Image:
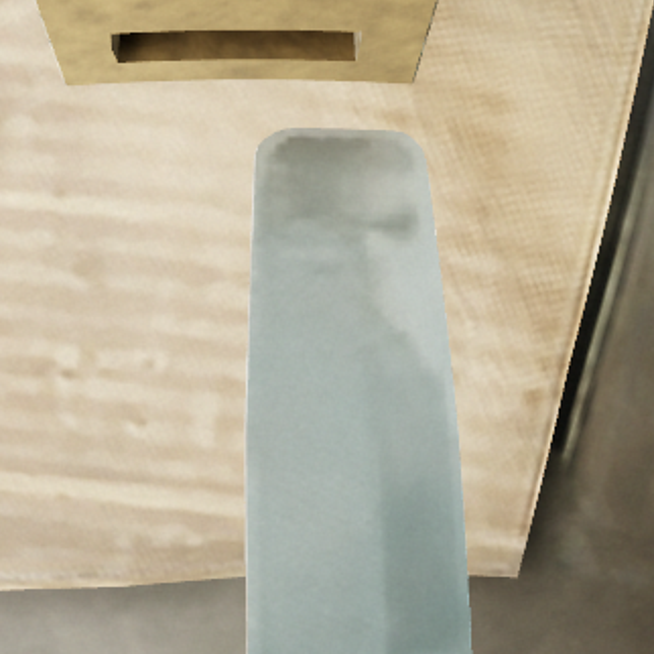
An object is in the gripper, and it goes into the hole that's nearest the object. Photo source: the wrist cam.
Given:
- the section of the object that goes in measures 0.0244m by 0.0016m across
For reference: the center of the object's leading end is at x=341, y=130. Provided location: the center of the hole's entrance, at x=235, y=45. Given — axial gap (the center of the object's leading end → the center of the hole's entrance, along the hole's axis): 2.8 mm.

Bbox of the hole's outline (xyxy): [107, 32, 363, 63]
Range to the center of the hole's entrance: 12.9 cm
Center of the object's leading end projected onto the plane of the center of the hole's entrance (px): x=340, y=113
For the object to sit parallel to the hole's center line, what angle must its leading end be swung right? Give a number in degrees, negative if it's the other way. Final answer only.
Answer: 1
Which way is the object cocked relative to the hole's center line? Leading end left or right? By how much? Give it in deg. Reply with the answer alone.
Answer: 1 degree left
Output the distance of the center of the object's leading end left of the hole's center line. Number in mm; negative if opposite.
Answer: -13.3
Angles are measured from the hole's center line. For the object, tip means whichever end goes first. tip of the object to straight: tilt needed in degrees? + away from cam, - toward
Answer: -11°
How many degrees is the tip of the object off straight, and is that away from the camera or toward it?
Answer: 11°, away from the camera
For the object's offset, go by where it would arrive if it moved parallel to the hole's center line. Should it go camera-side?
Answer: Yes.
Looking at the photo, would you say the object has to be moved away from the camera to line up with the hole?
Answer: No
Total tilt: 11 degrees
